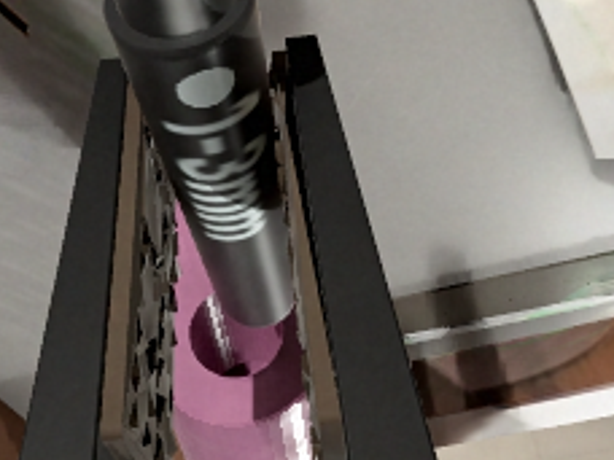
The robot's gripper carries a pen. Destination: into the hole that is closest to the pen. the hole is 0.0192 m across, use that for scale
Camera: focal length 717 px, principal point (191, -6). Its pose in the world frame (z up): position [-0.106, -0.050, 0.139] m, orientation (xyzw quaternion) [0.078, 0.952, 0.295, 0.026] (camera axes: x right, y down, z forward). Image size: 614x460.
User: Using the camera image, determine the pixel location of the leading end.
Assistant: (257, 288)
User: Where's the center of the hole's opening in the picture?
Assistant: (235, 329)
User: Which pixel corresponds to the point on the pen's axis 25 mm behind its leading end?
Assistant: (243, 237)
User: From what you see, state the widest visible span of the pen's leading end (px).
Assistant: 81
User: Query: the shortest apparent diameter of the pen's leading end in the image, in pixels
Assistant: 79
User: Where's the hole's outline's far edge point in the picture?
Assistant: (227, 288)
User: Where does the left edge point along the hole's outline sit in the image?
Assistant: (189, 340)
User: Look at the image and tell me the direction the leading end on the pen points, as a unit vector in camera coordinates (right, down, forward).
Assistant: [0.16, 0.65, 0.74]
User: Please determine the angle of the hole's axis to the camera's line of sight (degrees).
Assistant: 31
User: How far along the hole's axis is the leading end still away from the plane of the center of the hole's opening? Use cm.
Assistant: 1.26 cm
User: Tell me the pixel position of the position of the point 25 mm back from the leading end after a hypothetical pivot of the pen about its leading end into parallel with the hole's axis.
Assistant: (241, 203)
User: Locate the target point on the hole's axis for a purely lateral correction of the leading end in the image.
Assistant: (227, 293)
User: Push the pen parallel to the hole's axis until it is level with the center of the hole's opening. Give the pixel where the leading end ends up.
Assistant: (264, 325)
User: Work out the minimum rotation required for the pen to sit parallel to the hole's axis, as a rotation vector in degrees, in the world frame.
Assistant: [14, 0, 0]
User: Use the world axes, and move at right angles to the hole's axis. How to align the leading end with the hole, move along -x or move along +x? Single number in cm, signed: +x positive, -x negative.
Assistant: +0.58
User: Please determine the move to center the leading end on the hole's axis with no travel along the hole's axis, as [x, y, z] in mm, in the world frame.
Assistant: [5.8, 0.0, 0.5]
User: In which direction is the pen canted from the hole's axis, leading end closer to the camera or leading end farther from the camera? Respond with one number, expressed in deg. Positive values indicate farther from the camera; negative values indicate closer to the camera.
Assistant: +14
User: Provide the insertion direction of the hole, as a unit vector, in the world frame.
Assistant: [0.00, 1.00, 0.00]
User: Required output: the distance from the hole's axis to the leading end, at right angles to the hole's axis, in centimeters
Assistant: 0.59
